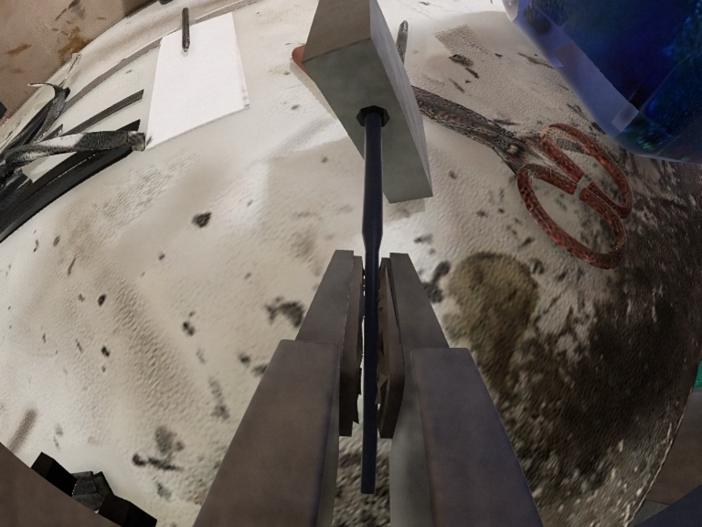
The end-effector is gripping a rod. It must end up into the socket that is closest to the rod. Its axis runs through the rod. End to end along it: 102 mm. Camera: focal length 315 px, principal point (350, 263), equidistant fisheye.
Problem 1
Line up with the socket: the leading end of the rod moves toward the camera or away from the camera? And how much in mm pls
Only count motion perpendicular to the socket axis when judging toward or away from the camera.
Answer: away, 2 mm
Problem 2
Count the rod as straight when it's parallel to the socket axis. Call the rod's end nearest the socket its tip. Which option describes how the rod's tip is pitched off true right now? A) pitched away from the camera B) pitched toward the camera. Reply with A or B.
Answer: A
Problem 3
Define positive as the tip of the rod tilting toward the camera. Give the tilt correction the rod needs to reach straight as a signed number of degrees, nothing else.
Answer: 7
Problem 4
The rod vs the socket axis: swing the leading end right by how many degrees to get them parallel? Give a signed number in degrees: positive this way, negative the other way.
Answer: 0
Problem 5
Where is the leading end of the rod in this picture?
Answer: (373, 118)
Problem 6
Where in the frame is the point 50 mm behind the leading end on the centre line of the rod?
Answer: (373, 247)
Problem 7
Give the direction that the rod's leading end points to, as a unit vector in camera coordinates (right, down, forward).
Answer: [0.04, -0.88, 0.48]
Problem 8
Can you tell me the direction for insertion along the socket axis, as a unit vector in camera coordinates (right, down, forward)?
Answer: [0.03, -0.93, 0.36]
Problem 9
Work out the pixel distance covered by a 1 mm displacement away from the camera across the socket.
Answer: 2.1
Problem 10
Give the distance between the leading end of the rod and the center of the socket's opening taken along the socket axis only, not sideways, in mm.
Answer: 2 mm
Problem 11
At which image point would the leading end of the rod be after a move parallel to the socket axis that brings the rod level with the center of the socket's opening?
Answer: (372, 114)
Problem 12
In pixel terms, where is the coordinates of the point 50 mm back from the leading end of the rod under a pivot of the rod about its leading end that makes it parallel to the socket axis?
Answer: (374, 260)
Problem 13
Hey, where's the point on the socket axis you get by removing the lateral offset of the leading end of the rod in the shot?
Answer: (373, 122)
